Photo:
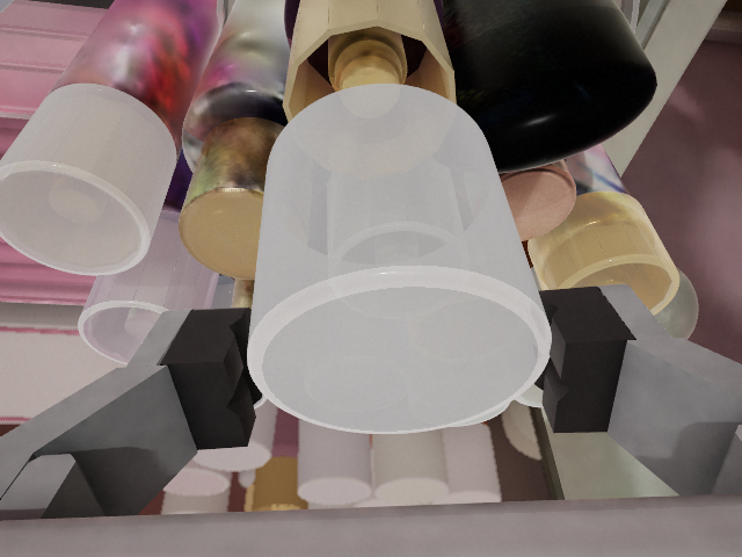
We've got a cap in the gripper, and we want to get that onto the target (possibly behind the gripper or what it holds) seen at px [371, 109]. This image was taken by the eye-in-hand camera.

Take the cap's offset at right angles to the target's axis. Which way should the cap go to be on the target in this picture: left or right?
left

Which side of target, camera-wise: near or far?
Far.

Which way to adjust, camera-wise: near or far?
Near.
